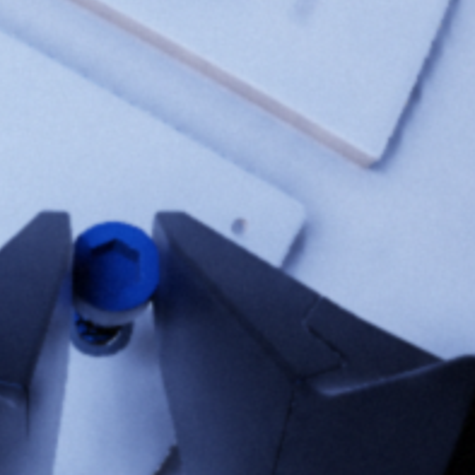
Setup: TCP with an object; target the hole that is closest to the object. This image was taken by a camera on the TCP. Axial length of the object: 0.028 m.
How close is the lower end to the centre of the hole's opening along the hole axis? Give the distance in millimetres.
Can't tell exactly when looking along the axis: roughly 11 to 27 mm. A side view would help.
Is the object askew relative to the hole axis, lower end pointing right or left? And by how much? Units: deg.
Left, 4°
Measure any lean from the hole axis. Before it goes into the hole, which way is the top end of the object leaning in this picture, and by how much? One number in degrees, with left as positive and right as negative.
-4°
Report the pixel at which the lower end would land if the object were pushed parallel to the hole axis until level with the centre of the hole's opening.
(97, 321)
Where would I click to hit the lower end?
(98, 319)
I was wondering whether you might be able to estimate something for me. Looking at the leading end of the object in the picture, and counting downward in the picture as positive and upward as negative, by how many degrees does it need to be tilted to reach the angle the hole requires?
-13°
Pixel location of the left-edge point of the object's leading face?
(73, 319)
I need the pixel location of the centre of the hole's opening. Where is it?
(98, 322)
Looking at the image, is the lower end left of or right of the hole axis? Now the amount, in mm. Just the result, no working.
Left, 0.2 mm
